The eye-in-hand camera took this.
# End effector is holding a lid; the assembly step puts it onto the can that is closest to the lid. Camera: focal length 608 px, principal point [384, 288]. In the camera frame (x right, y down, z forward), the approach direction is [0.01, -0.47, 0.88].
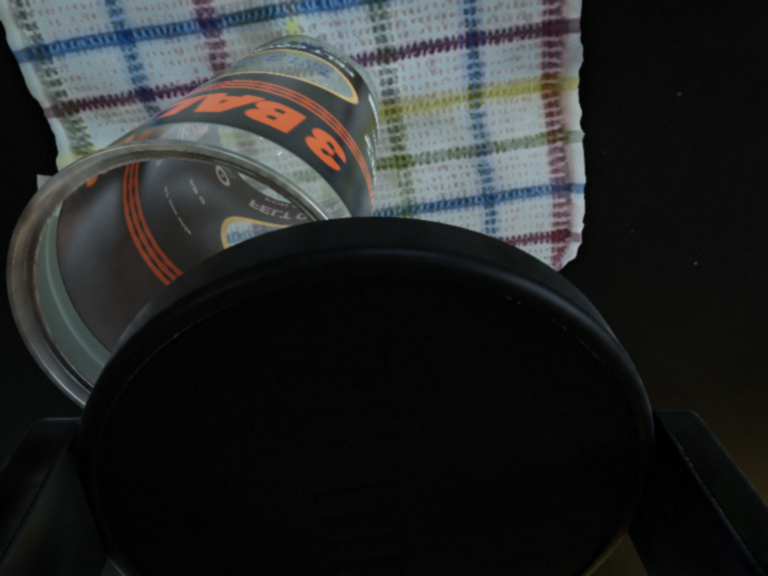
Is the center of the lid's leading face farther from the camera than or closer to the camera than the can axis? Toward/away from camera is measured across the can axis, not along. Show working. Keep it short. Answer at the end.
Leading end at [369, 455], can at [190, 319]
Gap along the axis ≈ 39.8 mm
Pushed straight on, it lands at [375, 318]
Its miss has a component of 51.4 px closer to the camera
Scale that way ≈ 4.04 px/mm
Offset = 51.4 / 4.04 = 12.7 mm
Answer: Closer
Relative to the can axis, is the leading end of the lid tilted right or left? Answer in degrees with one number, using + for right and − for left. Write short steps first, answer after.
Leading end at [369, 455]
10 mm back along its center line: [372, 509]
If it were straight, that would be at [367, 507]
The difference has a component of 5.4 px right
At about 7.15 px/mm, that's 5.4 / 7.15 = 0.8 mm
Its rear end leans asin(0.8 / 10) = 5° that way, so its leading end points left
Answer: -5
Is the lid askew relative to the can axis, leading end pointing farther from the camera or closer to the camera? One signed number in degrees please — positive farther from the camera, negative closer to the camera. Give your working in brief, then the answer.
Leading end at [369, 455]
10 mm back along its center line: [372, 509]
If it were straight, that would be at [367, 507]
The difference has a component of 1.0 px farther from the camera
At about 5.37 px/mm, that's 1.0 / 5.37 = 0.2 mm
Its rear end leans asin(0.2 / 10) = 1° that way, so its leading end points closer to the camera
Answer: -1
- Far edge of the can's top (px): [162, 448]
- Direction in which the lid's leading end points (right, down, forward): [-0.06, -0.51, 0.86]
